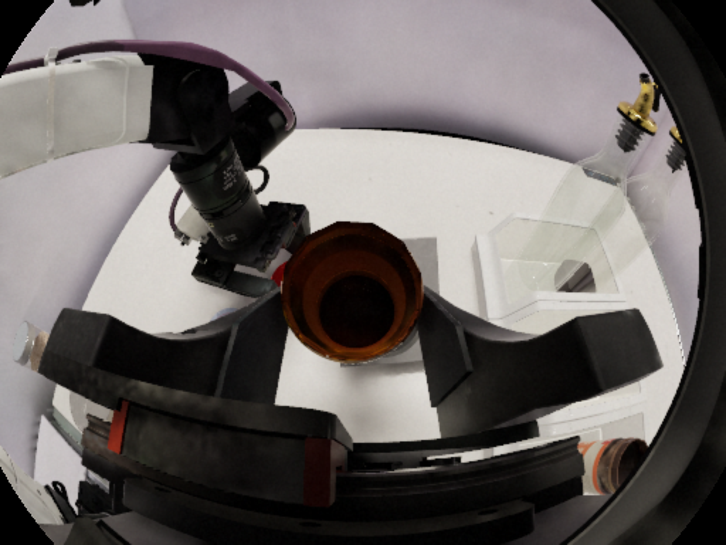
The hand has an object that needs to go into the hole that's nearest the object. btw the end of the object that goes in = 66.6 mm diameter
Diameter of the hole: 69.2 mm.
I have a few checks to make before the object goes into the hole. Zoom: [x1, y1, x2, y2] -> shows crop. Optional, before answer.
[210, 170, 530, 490]
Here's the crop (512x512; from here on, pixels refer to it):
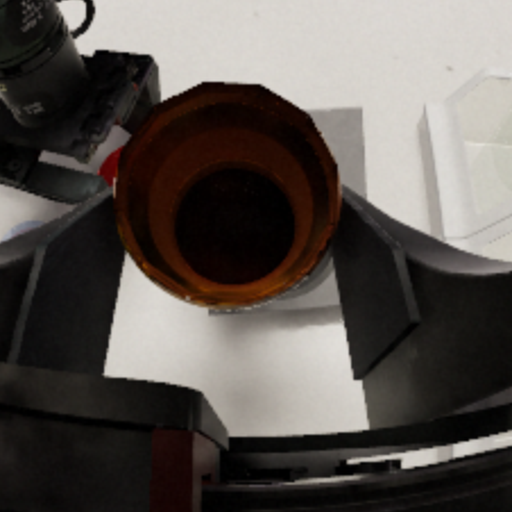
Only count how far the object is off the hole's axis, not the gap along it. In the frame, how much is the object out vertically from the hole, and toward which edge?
10.0 mm, toward the top edge
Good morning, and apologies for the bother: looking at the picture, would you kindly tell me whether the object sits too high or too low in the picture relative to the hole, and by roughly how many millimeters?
Too high, by 10.0 mm
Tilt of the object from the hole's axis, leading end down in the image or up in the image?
Down
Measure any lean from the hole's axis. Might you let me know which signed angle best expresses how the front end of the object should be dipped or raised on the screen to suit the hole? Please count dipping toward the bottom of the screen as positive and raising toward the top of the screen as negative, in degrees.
-15°
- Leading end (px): x=235, y=228
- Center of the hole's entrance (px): x=280, y=238
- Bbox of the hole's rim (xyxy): [223, 181, 336, 292]
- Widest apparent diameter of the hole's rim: 114 px
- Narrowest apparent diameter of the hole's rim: 110 px
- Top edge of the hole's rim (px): x=280, y=181
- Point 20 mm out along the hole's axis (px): x=283, y=246
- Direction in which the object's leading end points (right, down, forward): [0.00, 0.21, 0.98]
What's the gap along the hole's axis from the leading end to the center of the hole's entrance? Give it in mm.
Hard to tell when looking along the axis: about 6 to 34 mm. A side view would help.
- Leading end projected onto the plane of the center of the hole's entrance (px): x=235, y=222
